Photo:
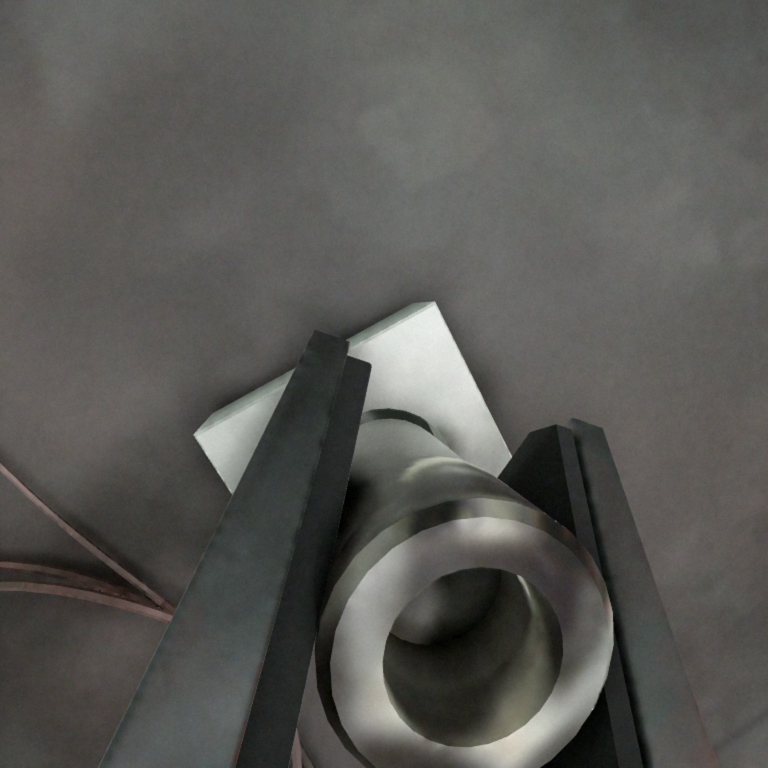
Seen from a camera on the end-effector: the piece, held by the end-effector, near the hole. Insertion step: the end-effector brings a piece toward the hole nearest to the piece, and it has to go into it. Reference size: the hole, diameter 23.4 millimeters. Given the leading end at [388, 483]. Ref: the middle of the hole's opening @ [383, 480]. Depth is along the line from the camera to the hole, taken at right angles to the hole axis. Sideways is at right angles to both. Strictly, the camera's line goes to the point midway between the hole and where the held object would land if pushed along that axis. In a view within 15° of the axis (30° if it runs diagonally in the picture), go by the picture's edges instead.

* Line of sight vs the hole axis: 21.3 degrees
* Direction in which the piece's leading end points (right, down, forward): [-0.14, -0.07, 0.99]
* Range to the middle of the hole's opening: 8.0 cm
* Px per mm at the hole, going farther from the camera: 5.9
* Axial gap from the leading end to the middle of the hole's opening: 1.3 mm
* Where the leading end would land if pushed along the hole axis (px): [386, 480]
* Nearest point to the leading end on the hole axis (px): [385, 483]
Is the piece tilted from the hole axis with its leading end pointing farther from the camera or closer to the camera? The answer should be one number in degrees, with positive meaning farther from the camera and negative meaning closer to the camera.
4.4
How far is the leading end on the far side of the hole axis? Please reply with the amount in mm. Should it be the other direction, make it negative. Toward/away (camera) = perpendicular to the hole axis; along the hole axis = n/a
0.2
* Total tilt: 4.5 degrees
